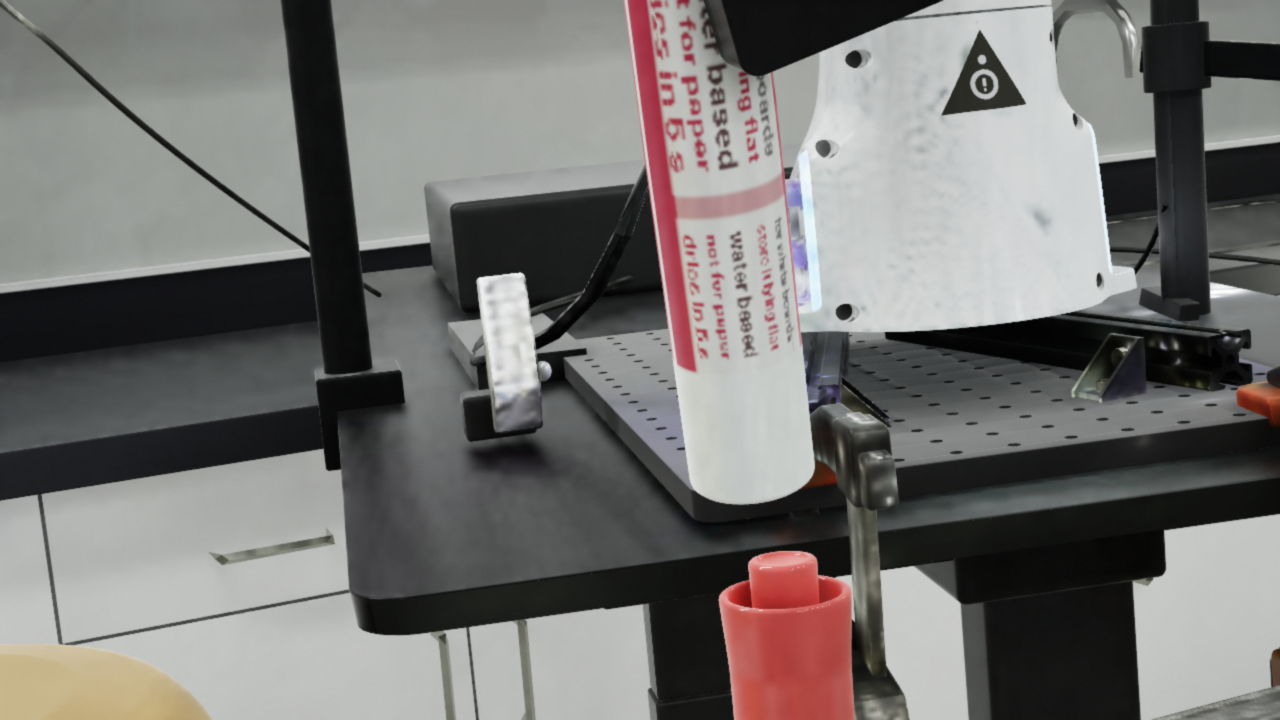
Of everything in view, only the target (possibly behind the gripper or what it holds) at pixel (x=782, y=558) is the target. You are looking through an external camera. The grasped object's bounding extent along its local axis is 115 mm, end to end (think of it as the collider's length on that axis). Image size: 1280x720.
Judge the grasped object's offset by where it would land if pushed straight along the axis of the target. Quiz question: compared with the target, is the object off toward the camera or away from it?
Toward it

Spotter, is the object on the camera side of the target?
Yes

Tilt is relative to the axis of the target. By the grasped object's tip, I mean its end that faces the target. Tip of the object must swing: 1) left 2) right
1

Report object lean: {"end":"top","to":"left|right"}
{"end":"top","to":"left"}

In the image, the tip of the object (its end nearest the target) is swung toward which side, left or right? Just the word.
right

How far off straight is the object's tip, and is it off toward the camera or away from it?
14.3°, away from the camera

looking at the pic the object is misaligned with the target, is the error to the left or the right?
to the left

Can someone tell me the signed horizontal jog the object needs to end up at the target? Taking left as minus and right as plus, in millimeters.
+3 mm
